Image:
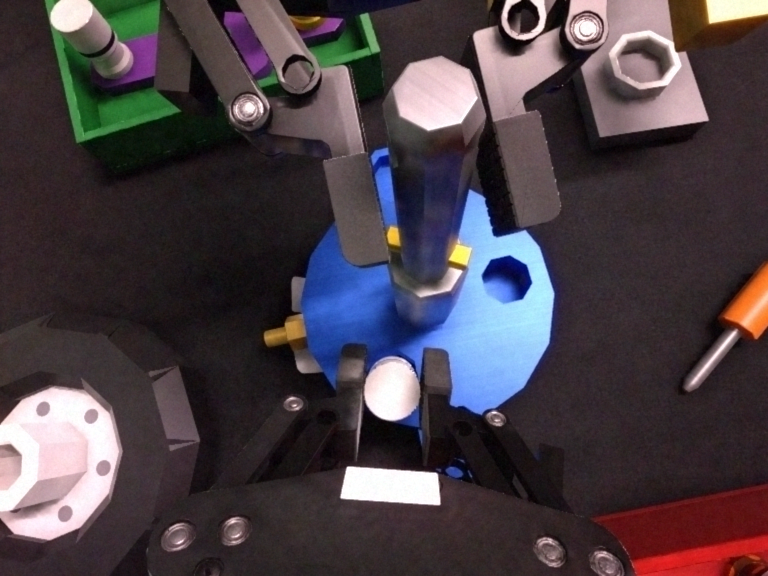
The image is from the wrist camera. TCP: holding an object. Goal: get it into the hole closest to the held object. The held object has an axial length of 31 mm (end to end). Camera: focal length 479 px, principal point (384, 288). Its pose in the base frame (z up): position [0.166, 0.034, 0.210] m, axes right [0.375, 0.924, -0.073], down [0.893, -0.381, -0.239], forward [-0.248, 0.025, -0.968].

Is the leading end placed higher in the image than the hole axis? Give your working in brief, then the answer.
Leading end at (392, 380), hole at (393, 375)
Gap along the axis ≈ 2.5 mm
Pushed straight in, it lands at (392, 380)
Its miss has a component of 4.7 px down in the image
Scale that way ≈ 2.66 px/mm
Offset = 4.7 / 2.66 = 1.8 mm
Final answer: No

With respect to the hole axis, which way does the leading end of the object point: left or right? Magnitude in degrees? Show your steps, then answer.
Leading end at (392, 380)
30 mm back along its center line: (392, 390)
If it were straight, that would be at (386, 375)
The difference has a component of 5.2 px right
At about 3.17 px/mm, that's 5.2 / 3.17 = 1.6 mm
Its top leans asin(1.6 / 30) = 3° that way, so its leading end points left
Final answer: 3° left

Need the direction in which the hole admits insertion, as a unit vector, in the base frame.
[0.00, 0.00, -1.00]

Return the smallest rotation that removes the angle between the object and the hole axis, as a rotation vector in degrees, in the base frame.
[-1, -10, 0]

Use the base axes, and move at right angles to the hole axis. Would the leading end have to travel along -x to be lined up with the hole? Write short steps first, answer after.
Move right ≈ 0.2 mm, along [0.38, 0.93, 0.00]
Move down in the image ≈ -1.8 mm, along [0.93, -0.38, 0.00]
x: 0.2 × 0.38 + -1.8 × 0.93 = -1.6 mm
Final answer: Yes

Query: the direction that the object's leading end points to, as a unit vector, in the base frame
[-0.17, 0.01, -0.99]

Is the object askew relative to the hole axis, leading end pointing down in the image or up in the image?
Up

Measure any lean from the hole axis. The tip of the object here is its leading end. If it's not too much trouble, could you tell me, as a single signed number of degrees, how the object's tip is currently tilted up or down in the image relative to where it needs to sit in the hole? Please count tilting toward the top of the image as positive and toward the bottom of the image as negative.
+9°
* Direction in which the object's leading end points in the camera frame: [0.02, 0.08, 1.00]
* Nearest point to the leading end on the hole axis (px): (392, 375)
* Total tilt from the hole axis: 10°
